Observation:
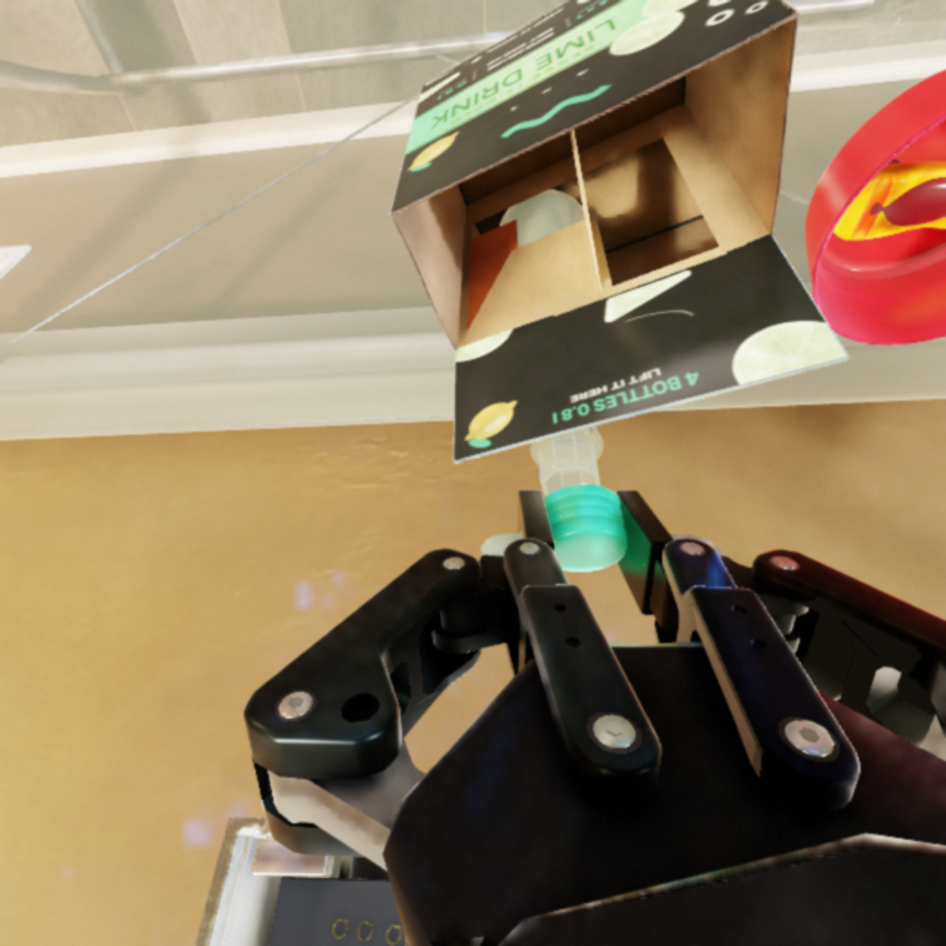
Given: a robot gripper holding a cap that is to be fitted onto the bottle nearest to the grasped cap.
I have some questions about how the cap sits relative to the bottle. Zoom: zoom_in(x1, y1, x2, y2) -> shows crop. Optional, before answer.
zoom_in(460, 400, 660, 600)
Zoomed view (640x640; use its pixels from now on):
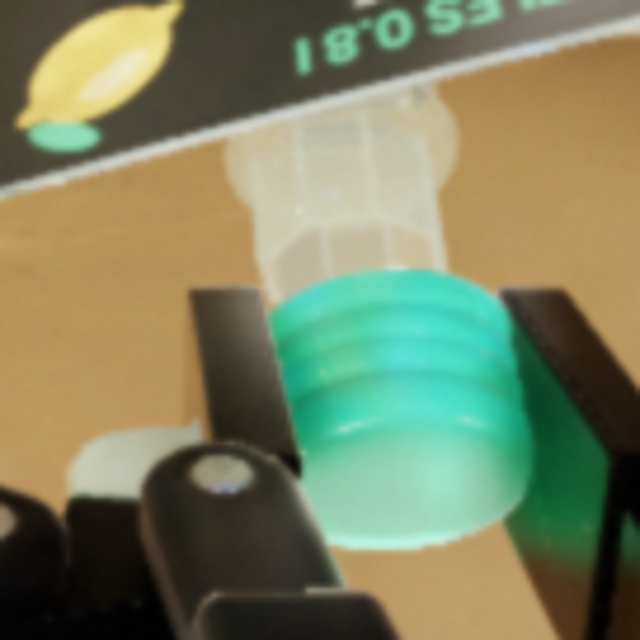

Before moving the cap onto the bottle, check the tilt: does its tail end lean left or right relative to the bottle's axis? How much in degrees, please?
1° right

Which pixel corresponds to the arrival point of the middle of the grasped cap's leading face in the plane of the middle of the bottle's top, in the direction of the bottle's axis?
[366, 243]

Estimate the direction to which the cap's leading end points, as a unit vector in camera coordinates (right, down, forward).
[0.00, -0.79, 0.61]

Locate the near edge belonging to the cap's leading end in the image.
[370, 263]

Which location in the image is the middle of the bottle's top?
[353, 269]

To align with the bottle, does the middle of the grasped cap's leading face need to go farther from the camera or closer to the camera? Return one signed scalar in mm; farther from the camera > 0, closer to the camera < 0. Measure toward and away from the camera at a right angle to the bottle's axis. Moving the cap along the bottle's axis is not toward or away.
4.3

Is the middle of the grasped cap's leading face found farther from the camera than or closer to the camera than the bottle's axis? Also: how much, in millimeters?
4.3 mm closer

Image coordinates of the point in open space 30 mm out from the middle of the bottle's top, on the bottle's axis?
[381, 527]

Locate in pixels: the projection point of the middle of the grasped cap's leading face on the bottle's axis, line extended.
[363, 365]

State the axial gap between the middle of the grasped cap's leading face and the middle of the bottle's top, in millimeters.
11.9

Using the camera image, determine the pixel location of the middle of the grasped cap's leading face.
[378, 340]

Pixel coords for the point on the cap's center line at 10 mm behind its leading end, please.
[390, 428]
